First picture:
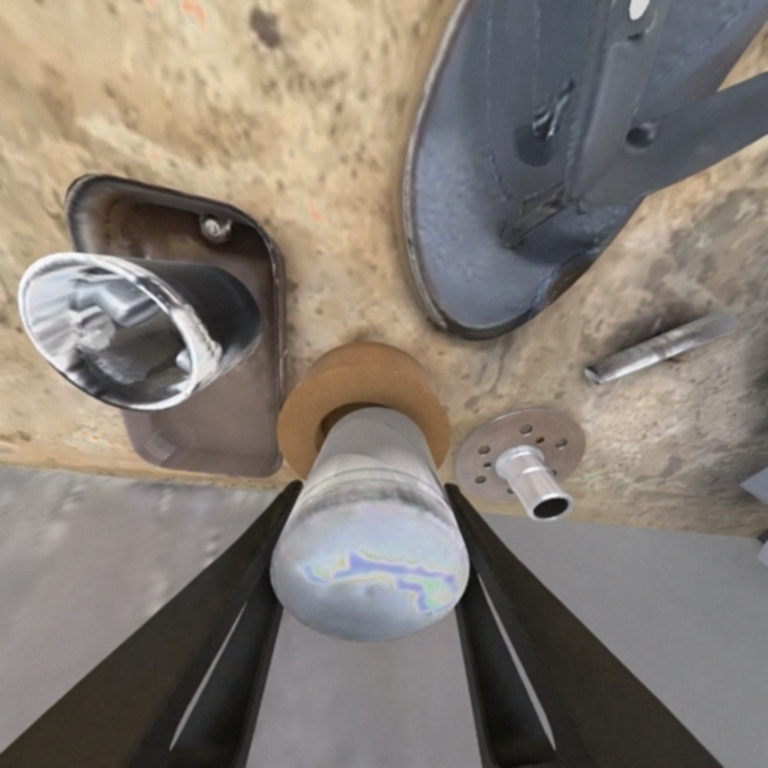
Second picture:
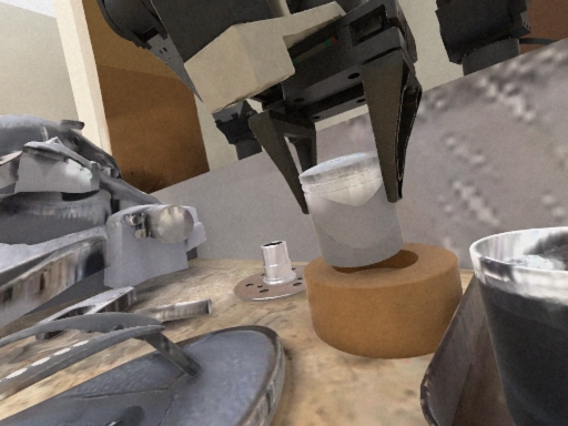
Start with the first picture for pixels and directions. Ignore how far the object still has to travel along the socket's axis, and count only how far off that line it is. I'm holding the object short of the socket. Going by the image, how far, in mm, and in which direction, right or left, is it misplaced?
7 mm, right
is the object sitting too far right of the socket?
yes
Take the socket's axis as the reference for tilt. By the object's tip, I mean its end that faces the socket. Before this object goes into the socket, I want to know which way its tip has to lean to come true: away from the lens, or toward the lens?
Toward the lens
